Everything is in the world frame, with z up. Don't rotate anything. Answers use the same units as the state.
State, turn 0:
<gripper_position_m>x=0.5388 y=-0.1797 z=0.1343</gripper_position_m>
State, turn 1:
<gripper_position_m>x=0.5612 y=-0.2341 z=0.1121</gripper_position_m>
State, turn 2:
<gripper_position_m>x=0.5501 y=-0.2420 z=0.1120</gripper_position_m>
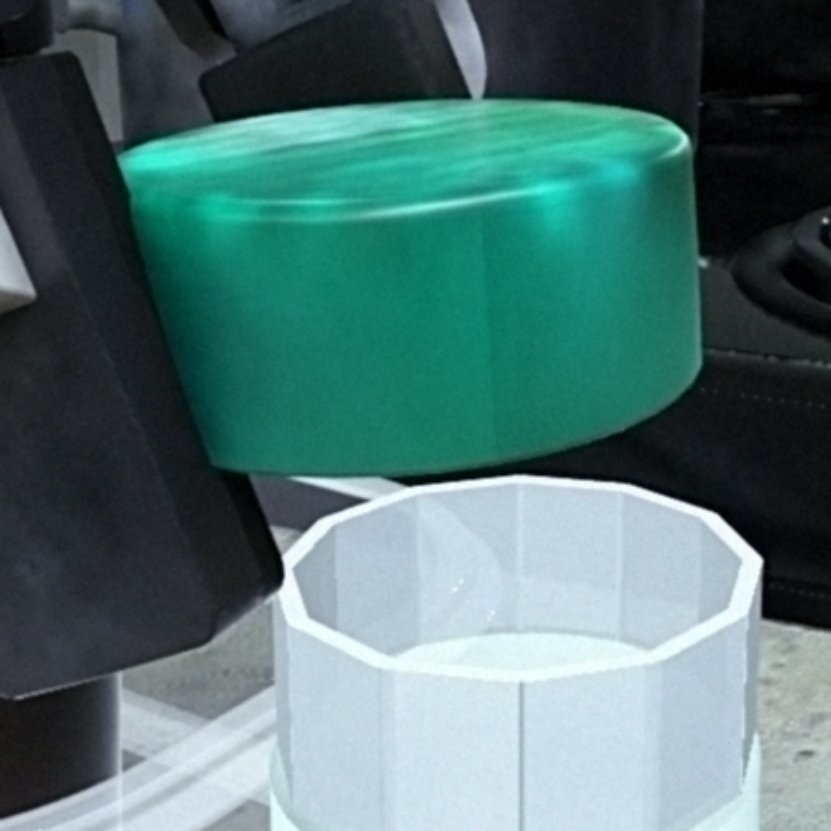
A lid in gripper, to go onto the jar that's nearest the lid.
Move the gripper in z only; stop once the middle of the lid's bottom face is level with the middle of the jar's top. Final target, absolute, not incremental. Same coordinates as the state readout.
x=0.5501 y=-0.2420 z=0.0981

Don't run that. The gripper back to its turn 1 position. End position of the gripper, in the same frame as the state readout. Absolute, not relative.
x=0.5612 y=-0.2341 z=0.1121

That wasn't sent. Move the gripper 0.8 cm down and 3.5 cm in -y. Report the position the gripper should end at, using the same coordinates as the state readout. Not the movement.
x=0.5501 y=-0.2770 z=0.1040
